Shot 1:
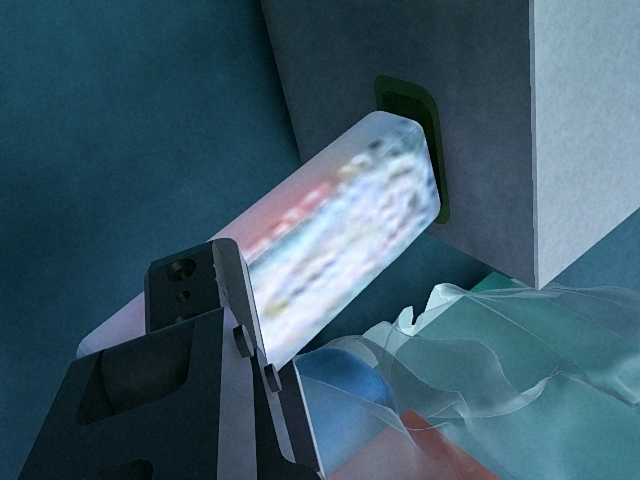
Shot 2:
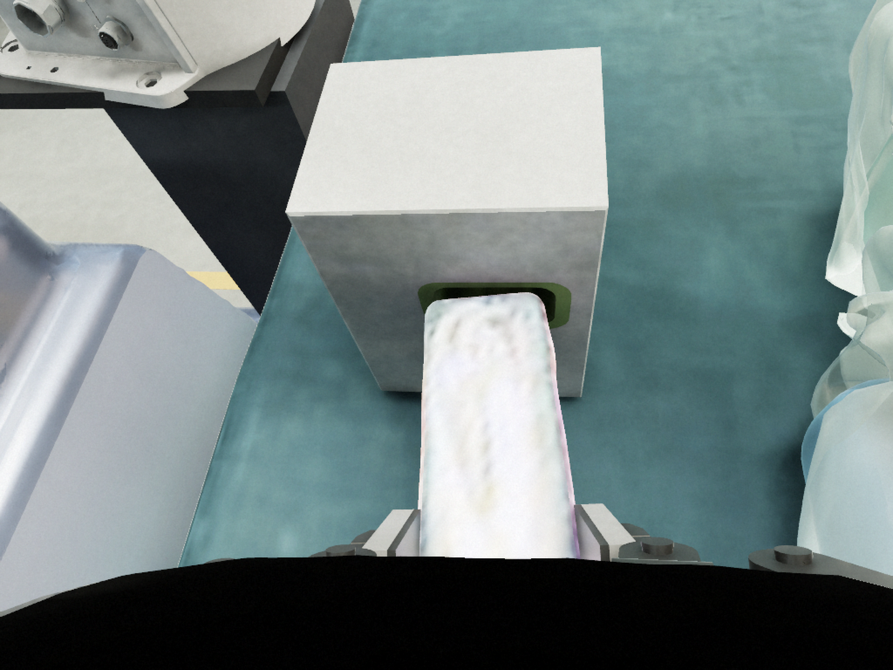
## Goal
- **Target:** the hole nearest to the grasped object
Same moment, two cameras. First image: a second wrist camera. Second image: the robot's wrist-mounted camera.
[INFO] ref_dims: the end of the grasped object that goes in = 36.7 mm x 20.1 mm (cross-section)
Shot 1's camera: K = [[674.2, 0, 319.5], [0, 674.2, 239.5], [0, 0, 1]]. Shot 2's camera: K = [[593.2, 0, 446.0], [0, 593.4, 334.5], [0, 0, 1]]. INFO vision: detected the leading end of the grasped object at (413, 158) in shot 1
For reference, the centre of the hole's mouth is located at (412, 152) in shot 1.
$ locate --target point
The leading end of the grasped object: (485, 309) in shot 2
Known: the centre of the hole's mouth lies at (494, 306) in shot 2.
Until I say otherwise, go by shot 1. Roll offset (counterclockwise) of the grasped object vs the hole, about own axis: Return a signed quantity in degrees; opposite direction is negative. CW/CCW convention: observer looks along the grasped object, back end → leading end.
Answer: -1

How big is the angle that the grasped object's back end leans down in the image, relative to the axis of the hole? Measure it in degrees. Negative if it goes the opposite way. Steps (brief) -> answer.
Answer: Leading end at (413, 158)
50 mm back along its center line: (289, 268)
If it were straight, that would be at (275, 246)
The difference has a component of 25.9 px down in the image
At about 3.86 px/mm, that's 25.9 / 3.86 = 6.7 mm
Its back end leans asin(6.7 / 50) = 8° that way, so its leading end points up in the image
Answer: 8

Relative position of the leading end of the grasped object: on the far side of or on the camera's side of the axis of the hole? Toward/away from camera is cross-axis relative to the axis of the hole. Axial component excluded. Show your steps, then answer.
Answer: Shot 1: leading end at (413, 158), hole at (412, 152)
Shot 2: leading end at (485, 309), hole at (494, 306)
Let g be the gap along the axis, d the offset away from shot 1's camera, and s the offset downward in shot 1
s ≈ 1.8 mm
In shot 1 it looks 0.5 mm out along the axis: 0.83 g + 0.56 d = 0.5
In shot 2 it looks -2.7 mm across the axis (right is positive): 0.69 d + 0.72 s = -2.7
Solving: g = 4.5 mm, d = -5.8 mm
Answer: camera's side
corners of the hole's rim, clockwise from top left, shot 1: (379, 86), (431, 103), (444, 216), (396, 193)
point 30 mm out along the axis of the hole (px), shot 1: (335, 200)
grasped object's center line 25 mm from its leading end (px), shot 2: (489, 380)
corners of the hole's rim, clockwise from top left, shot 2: (430, 287), (556, 287), (554, 325), (440, 323)
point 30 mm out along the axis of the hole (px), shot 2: (488, 393)
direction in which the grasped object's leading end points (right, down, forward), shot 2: [-0.01, -0.82, 0.57]
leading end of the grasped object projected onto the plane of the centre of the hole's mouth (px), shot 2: (486, 296)
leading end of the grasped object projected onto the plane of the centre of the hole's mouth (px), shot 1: (425, 151)

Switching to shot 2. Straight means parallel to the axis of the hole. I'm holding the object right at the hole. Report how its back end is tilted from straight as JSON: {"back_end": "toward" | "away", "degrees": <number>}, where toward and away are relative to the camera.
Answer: {"back_end": "toward", "degrees": 5}

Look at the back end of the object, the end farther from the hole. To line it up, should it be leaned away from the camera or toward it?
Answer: Away
